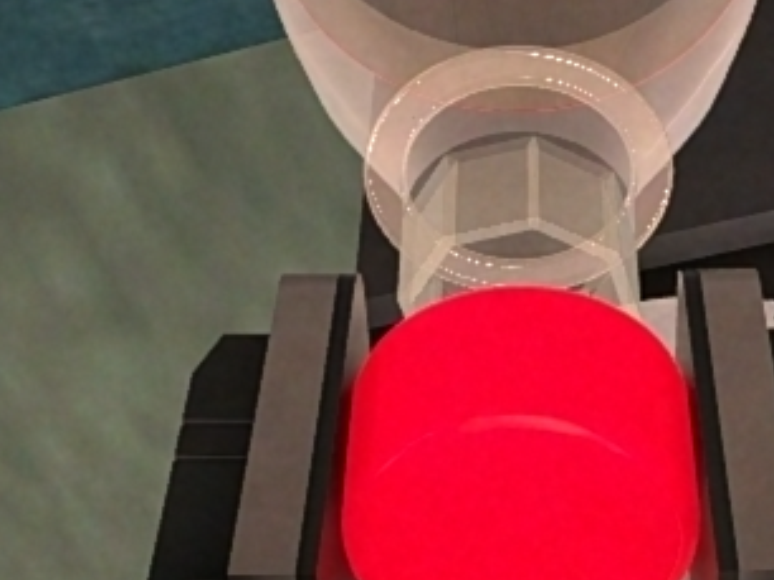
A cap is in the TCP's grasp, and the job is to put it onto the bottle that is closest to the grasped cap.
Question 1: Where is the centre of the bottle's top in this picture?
(520, 311)
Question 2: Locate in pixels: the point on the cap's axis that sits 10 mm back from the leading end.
(520, 486)
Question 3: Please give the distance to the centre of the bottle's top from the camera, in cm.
20.2 cm
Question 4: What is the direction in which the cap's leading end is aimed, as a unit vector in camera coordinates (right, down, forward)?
[-0.02, -0.66, 0.75]
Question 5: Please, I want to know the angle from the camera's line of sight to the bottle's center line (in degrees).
42
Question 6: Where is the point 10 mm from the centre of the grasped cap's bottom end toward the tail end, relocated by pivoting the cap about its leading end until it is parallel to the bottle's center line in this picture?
(519, 487)
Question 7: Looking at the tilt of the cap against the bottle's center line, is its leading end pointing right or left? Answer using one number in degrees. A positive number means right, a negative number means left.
0
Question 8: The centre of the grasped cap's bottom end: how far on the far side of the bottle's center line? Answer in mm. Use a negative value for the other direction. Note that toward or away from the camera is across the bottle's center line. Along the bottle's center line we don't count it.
-9.3
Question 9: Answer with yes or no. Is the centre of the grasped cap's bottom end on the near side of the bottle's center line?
yes
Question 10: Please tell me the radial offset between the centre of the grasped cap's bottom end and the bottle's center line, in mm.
9.3
